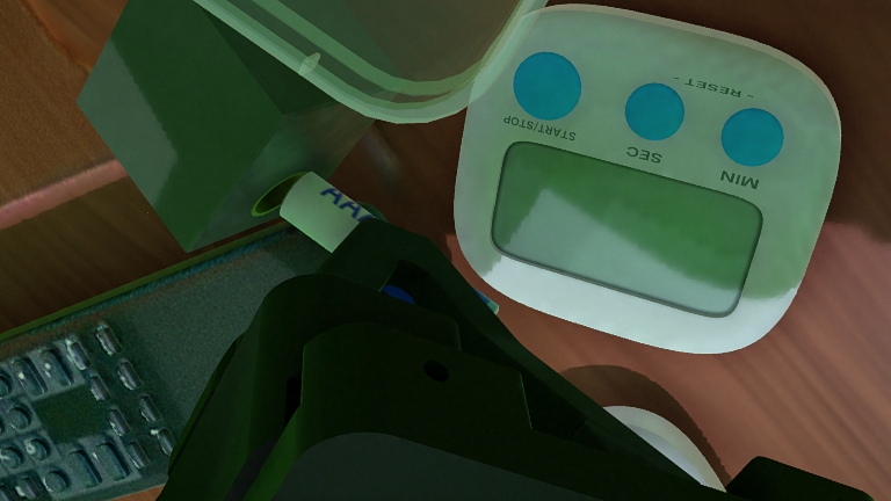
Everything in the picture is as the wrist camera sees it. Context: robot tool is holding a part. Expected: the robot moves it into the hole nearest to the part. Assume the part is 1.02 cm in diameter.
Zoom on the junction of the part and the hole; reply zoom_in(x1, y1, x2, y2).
zoom_in(220, 130, 360, 270)
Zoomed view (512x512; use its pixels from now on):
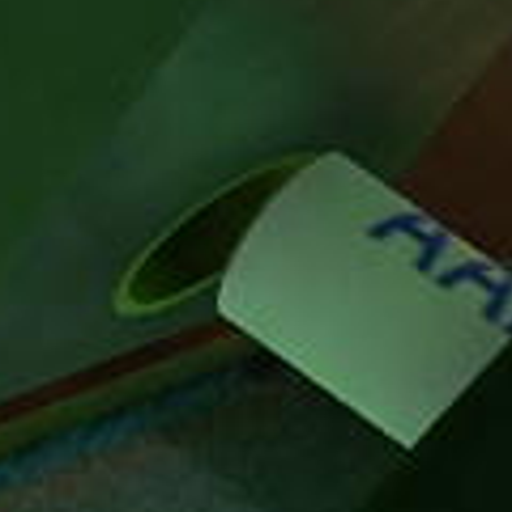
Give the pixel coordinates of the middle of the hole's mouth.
(220, 234)
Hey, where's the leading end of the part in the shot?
(273, 227)
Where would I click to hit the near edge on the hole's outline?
(200, 208)
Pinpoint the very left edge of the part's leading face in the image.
(212, 306)
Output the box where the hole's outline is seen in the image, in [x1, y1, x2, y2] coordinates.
[128, 163, 311, 303]
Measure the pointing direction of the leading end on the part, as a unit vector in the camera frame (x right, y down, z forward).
[-0.81, -0.58, 0.11]
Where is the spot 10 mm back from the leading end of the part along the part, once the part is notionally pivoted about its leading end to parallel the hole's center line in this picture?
(388, 377)
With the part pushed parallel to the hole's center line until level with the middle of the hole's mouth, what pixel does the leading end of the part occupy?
(250, 198)
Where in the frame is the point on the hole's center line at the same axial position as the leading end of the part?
(243, 263)
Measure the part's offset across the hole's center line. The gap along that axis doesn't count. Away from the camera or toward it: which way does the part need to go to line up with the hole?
away
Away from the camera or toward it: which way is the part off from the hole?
toward
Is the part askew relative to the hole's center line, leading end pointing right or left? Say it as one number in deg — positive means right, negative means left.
-16.4
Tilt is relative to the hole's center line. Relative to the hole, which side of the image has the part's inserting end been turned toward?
Left
